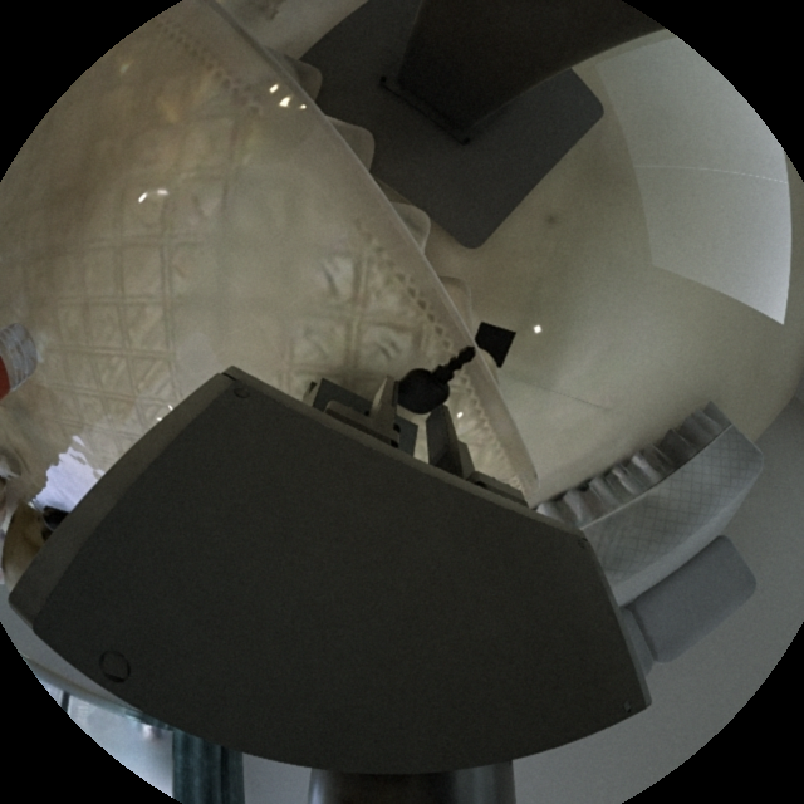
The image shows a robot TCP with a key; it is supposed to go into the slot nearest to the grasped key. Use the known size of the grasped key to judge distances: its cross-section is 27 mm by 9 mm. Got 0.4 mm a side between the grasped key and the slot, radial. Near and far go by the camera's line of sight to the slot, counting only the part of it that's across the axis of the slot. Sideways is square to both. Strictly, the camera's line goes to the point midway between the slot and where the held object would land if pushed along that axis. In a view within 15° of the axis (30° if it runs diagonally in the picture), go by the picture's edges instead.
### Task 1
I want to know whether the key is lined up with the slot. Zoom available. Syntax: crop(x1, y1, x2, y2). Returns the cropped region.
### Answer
crop(310, 270, 530, 490)
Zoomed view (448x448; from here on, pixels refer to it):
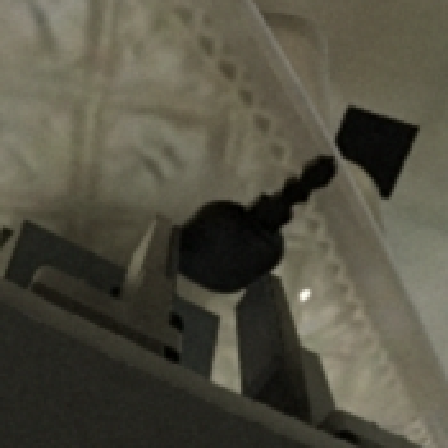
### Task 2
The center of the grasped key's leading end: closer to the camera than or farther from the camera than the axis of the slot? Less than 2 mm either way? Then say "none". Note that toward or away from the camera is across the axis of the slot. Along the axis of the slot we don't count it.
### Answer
Farther
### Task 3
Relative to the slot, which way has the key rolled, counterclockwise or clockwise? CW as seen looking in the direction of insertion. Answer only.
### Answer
Clockwise
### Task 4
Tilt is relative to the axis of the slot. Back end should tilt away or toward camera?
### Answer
away
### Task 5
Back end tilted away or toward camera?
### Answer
toward
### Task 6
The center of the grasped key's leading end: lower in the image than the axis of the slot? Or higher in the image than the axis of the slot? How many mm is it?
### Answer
Higher, 2.4 mm
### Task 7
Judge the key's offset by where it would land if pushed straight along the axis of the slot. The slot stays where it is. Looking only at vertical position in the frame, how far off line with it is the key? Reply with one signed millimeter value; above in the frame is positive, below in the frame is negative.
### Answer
+2.4 mm
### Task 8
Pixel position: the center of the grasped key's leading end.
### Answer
(193, 273)
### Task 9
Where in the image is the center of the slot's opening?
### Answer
(146, 313)
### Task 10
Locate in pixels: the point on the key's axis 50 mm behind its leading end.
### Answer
(289, 197)
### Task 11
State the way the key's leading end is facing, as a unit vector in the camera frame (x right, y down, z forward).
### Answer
[-0.45, 0.37, 0.81]
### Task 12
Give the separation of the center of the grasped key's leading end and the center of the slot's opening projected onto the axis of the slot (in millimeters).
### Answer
19.8 mm
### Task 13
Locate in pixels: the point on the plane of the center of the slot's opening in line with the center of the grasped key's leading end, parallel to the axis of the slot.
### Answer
(158, 296)
